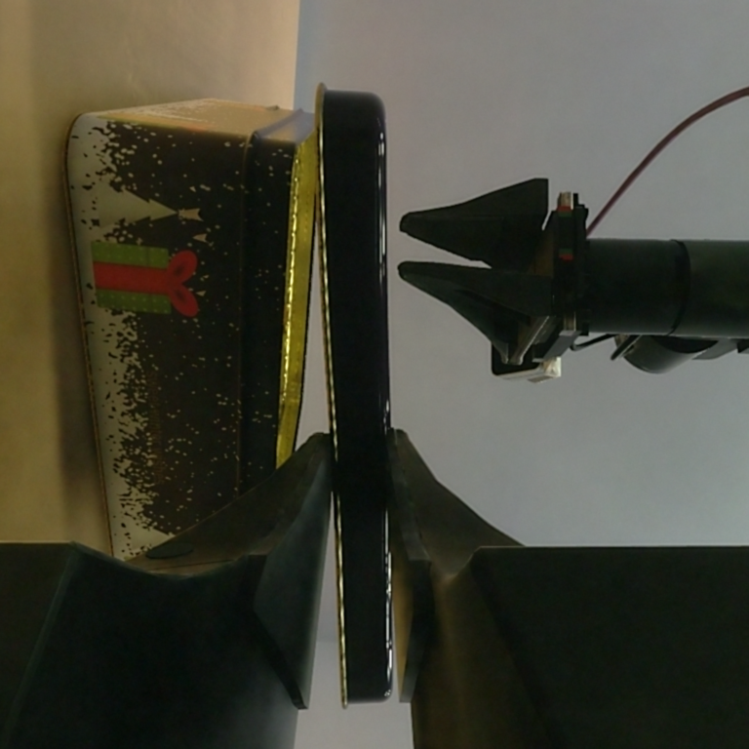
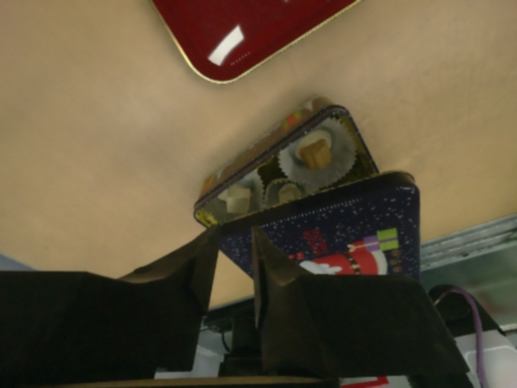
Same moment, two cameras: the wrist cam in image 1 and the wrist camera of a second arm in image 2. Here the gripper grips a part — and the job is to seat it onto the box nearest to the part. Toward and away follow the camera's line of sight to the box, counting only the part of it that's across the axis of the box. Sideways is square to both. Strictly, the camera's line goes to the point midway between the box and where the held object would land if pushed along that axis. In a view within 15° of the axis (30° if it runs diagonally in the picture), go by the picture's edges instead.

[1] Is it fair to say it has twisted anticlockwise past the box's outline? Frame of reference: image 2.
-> No

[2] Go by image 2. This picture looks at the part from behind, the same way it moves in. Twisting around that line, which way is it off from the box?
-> Clockwise.

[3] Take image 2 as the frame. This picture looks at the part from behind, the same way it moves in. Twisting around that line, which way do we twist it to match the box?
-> Counterclockwise.

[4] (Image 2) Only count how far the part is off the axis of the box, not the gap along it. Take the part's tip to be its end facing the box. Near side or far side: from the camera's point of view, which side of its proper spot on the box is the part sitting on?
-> Far side

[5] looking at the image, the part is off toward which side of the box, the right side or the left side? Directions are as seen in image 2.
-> the right side

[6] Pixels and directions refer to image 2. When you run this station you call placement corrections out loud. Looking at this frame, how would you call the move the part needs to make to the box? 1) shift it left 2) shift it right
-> 1

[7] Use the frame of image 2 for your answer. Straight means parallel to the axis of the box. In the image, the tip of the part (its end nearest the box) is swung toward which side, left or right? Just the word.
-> right

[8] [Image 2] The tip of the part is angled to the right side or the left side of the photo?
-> It is angled to the right side.

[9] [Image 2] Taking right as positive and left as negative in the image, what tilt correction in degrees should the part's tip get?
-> -7°

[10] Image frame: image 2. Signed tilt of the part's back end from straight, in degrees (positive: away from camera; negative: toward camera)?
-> +3°
